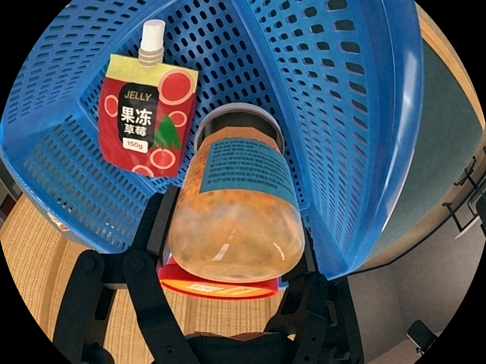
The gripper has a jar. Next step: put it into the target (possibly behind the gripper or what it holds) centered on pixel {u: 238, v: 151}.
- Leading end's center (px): (239, 164)
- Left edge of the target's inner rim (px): (196, 149)
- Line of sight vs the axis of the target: 35 degrees
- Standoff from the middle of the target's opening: 11 mm
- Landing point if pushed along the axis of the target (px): (239, 155)
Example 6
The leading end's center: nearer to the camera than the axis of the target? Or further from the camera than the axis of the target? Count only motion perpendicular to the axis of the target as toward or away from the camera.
Further
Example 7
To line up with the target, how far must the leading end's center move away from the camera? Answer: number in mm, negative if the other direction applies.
-4
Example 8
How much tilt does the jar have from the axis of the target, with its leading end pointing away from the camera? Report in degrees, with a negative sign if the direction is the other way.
-1
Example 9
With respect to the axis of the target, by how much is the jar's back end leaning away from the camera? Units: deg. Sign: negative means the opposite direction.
1
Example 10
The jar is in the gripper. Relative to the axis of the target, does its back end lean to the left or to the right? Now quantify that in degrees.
0 degrees
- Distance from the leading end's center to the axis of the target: 4 mm
